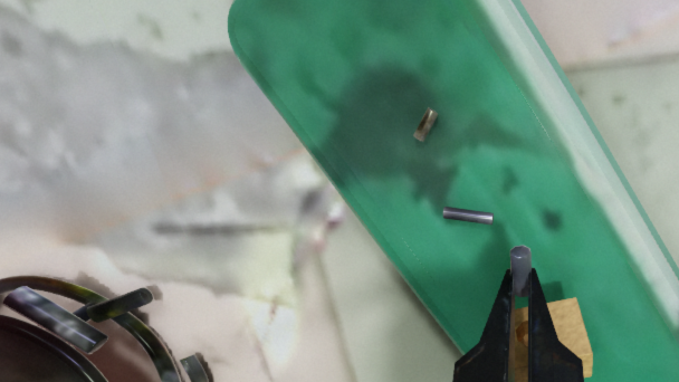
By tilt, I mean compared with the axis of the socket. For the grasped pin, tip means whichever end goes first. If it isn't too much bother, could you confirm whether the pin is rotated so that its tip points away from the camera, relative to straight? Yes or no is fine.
No

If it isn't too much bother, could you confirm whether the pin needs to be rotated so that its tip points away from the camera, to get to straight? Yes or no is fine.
Yes

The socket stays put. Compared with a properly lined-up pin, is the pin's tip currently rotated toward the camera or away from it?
The tip is rotated 5.4° toward the camera.

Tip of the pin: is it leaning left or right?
Left.

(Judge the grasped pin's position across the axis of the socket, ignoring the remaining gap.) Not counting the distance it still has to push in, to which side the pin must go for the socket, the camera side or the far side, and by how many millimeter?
To the far side, 3 mm.
